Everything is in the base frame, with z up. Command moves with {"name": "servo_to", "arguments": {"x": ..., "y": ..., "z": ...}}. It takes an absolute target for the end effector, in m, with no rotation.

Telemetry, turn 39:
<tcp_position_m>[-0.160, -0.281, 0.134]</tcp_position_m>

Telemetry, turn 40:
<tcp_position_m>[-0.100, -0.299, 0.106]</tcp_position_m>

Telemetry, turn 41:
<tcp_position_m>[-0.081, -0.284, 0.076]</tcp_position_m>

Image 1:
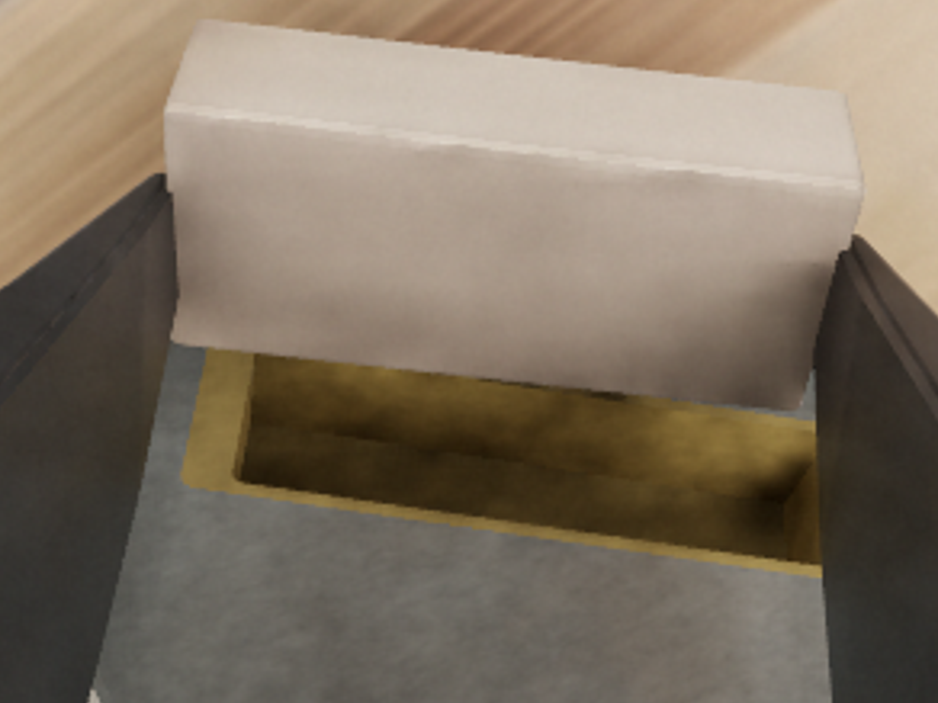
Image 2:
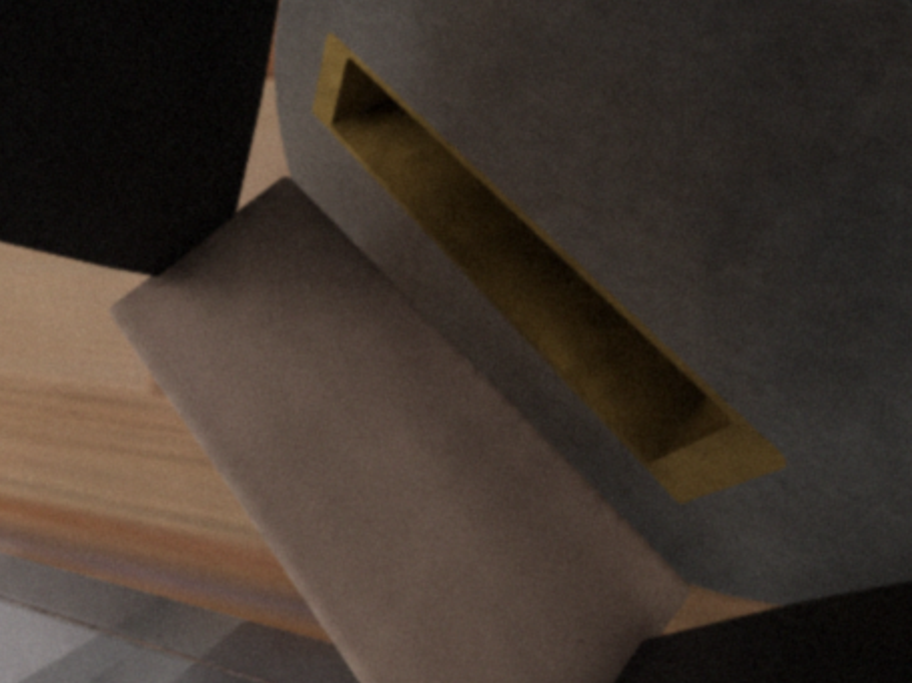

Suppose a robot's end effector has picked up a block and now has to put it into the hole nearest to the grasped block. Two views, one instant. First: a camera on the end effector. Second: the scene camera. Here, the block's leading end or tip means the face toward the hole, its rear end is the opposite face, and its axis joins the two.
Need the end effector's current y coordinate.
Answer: -0.284

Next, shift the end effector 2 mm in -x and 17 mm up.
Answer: {"name": "servo_to", "arguments": {"x": -0.083, "y": -0.284, "z": 0.093}}

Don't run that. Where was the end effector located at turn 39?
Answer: [-0.160, -0.281, 0.134]
